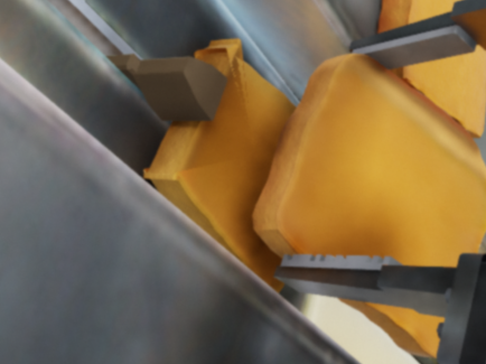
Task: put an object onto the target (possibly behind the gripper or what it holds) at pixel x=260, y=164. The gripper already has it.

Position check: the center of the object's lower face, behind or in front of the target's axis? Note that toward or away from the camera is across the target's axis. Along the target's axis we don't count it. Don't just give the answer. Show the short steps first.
Leading end at [371, 198], target at [260, 164]
Gap along the axis ≈ 30.8 mm
Pushed straight on, it lands at [295, 194]
Its miss has a component of 36.2 px away from the viewer
Scale that way ≈ 1.48 px/mm
Offset = 36.2 / 1.48 = 24.5 mm
Final answer: behind
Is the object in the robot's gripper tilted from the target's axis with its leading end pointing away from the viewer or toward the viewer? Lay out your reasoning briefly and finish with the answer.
If it were straight, the object would be seen about 64° from end-on
It's seen about 48° from end-on
Its tail end leans 64 - 48 = 16° toward the viewer, so its leading end points away from the viewer
Final answer: away
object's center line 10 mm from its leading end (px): [394, 197]
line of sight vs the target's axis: 57 degrees
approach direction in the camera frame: [-0.80, 0.03, 0.60]
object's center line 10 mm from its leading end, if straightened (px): [398, 199]
